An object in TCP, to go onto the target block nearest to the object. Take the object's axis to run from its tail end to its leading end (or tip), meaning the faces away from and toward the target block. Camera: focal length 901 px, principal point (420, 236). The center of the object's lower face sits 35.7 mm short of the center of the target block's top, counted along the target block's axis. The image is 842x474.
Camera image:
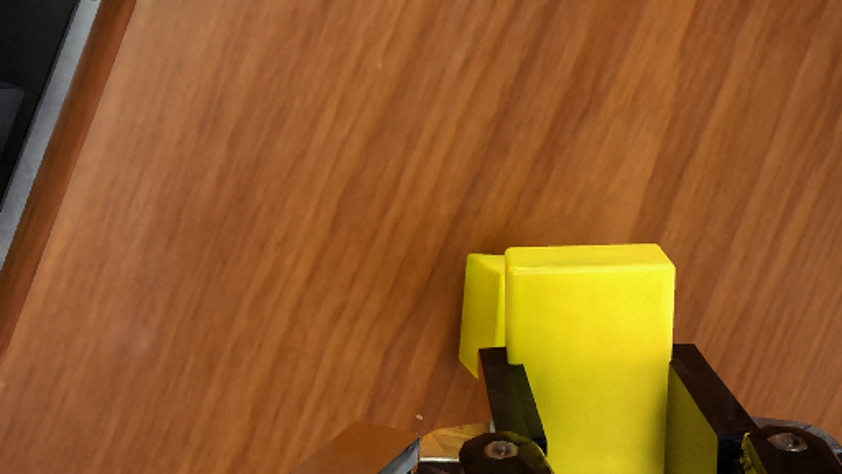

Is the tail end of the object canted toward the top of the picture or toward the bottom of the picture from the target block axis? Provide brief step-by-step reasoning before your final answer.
Leading end at (578, 394)
10 mm back along its center line: (588, 417)
If it were straight, that would be at (599, 411)
The difference has a component of 5.2 px toward the bottom of the picture
At about 5.26 px/mm, that's 5.2 / 5.26 = 1.0 mm
Its tail end leans asin(1.0 / 10) = 6° that way, so its leading end points toward the top of the picture
So: down
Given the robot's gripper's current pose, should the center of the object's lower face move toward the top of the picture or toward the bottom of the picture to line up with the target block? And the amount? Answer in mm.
up, 1.8 mm
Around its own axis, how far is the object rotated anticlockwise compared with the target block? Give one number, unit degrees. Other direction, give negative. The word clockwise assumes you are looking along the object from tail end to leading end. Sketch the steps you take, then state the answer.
Across its leading end, its midline runs from (504, 396) to (653, 392)
Matched to the target block, that would run from (505, 387) to (652, 401)
So it's rolled about 8° anticlockwise
So: +8
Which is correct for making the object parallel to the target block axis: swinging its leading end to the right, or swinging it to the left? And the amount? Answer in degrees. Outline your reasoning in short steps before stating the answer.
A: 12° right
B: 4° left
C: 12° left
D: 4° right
Leading end at (578, 394)
10 mm back along its center line: (588, 417)
If it were straight, that would be at (599, 411)
The difference has a component of 10.5 px to the left
At about 5.13 px/mm, that's 10.5 / 5.13 = 2.0 mm
Its tail end leans asin(2.0 / 10) = 12° that way, so its leading end points to the right
So: C
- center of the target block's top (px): (553, 337)
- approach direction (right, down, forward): [-0.21, -0.14, 0.97]
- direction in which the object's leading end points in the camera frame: [-0.01, -0.24, 0.97]
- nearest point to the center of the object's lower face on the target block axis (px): (618, 383)
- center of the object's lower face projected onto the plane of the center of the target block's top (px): (520, 347)
